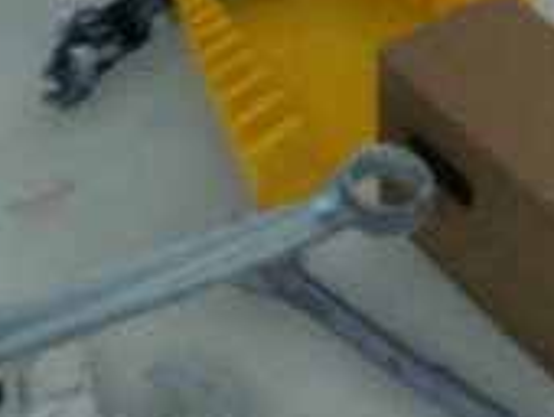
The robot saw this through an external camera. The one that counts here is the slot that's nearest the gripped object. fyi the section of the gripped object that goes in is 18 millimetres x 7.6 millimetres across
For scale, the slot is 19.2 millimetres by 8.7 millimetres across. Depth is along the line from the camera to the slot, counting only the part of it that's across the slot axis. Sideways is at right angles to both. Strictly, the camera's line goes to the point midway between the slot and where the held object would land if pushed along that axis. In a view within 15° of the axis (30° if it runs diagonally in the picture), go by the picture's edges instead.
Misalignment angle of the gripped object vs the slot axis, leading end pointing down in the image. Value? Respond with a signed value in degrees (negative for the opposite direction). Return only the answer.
7
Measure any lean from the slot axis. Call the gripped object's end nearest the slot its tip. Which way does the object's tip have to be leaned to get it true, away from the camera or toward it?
Toward
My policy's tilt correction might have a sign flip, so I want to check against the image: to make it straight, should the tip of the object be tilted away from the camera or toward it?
The tip should be tilted toward the camera.
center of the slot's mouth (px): [438, 168]
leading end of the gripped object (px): [424, 174]
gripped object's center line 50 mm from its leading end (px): [179, 270]
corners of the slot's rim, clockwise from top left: [408, 123], [474, 186], [470, 213], [407, 152]
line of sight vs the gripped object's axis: 61°
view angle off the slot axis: 65°
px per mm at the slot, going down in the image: 5.2
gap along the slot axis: 3.1 mm
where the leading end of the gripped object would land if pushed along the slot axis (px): [436, 167]
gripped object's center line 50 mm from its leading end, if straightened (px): [195, 307]
